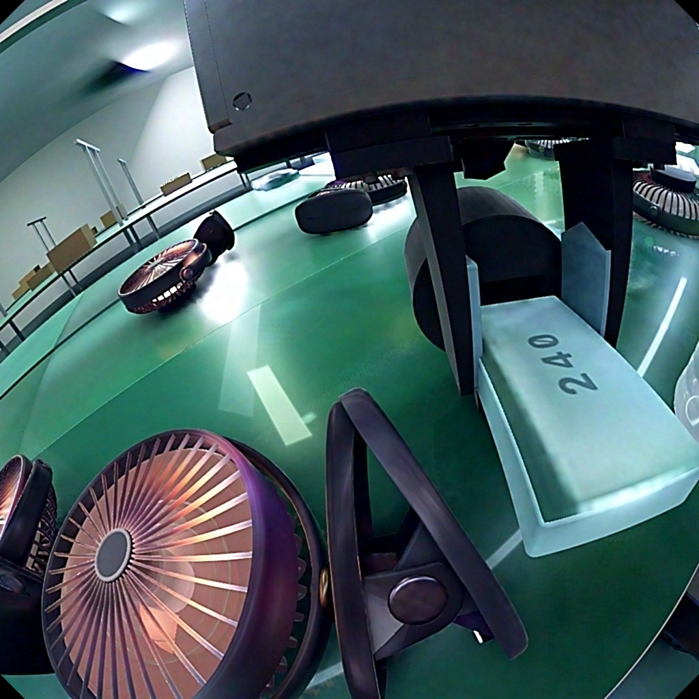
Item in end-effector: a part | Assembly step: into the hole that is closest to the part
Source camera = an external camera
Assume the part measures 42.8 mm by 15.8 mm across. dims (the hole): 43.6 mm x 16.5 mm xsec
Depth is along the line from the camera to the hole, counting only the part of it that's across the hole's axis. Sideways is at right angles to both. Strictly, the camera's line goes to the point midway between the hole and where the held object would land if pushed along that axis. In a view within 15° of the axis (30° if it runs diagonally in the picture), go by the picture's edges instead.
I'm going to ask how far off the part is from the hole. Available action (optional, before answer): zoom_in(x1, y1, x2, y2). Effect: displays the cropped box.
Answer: zoom_in(269, 250, 699, 680)
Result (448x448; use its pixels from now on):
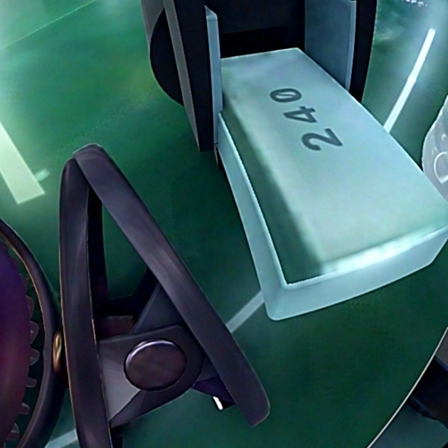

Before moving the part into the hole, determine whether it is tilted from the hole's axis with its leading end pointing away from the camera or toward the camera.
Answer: Away

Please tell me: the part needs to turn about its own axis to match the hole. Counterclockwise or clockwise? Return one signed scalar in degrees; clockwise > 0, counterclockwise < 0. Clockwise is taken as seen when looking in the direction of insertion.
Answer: -1

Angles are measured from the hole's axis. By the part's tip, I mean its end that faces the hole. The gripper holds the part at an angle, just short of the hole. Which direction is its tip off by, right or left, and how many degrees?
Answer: Left, 6 degrees

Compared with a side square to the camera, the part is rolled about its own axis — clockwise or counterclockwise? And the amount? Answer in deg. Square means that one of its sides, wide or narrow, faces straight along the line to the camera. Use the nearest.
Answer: Clockwise, 34 degrees

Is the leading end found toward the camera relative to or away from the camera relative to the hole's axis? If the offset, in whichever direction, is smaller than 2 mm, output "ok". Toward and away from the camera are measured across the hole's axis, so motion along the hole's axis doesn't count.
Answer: Away

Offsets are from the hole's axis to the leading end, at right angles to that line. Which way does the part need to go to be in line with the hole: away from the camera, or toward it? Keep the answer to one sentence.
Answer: It needs to go toward the camera.
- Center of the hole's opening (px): (238, 49)
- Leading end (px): (248, 71)
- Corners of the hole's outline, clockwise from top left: (184, 40), (288, 25), (284, 58), (187, 74)
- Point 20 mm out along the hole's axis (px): (254, 81)
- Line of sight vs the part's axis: 32 degrees

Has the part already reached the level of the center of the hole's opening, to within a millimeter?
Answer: No
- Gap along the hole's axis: 11.4 mm
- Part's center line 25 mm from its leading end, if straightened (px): (270, 118)
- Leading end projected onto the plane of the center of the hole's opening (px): (240, 54)
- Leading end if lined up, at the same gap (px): (246, 66)
